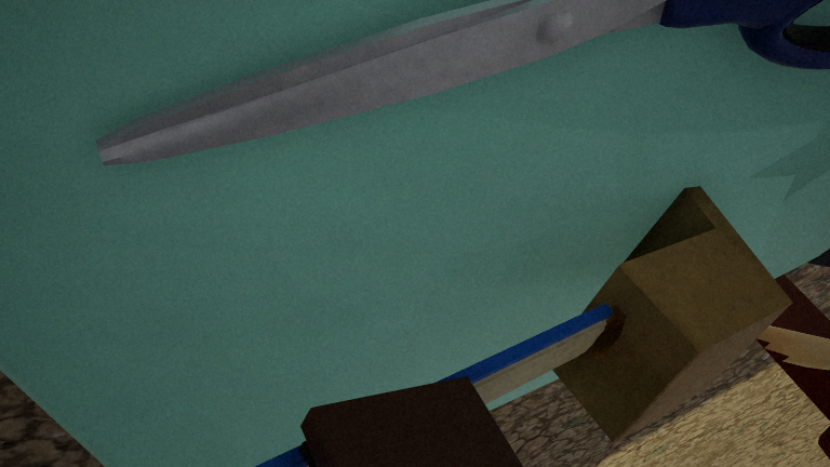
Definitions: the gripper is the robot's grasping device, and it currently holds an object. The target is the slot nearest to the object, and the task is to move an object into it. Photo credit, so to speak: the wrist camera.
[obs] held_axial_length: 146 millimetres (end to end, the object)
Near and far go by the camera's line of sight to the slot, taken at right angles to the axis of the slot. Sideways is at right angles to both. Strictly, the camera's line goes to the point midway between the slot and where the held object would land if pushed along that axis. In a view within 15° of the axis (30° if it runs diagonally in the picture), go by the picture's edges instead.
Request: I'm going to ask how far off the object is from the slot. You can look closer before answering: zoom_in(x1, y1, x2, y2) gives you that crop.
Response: zoom_in(430, 217, 680, 467)
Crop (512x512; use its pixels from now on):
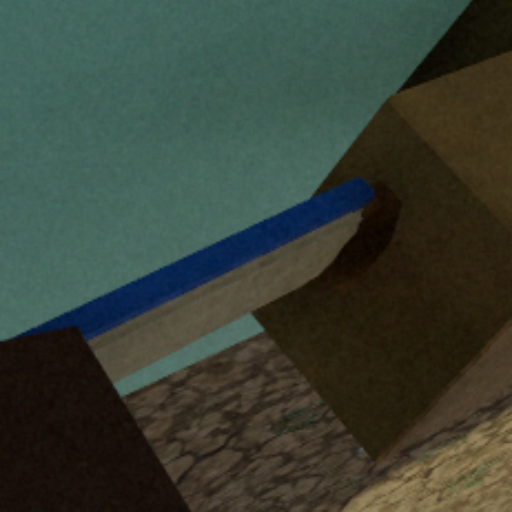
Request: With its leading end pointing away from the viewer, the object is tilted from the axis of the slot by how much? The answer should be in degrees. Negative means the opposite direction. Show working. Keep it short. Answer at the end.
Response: If it were straight, the object would be seen about 40° from end-on
It's seen about 40° from end-on
Its tail end leans 40 - 40 = 0°
So: 0
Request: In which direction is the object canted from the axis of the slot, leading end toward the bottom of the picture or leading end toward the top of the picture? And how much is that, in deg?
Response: 1 deg up
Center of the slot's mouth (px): (353, 237)
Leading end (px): (341, 223)
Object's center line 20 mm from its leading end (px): (212, 286)
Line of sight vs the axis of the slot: 40 deg
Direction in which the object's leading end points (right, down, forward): [0.72, -0.21, 0.66]
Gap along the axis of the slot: 0.8 mm
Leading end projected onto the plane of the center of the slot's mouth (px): (346, 221)
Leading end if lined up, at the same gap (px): (348, 239)
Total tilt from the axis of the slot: 2 deg
